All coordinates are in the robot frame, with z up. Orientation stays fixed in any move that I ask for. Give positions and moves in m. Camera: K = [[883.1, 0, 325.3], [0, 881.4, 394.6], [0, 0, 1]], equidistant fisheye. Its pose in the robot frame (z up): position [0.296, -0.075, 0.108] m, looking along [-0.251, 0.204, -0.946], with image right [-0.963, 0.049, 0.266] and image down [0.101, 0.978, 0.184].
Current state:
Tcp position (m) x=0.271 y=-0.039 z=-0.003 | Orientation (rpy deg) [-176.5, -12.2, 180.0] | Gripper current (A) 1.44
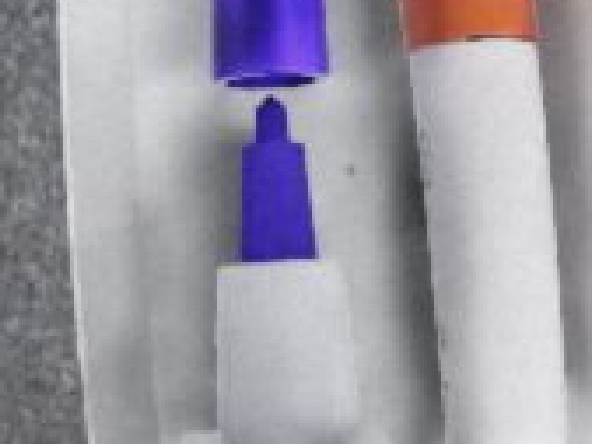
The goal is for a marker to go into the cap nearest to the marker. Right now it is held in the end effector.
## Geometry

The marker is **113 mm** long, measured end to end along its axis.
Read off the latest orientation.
[-176.5, -12.2, 180.0]
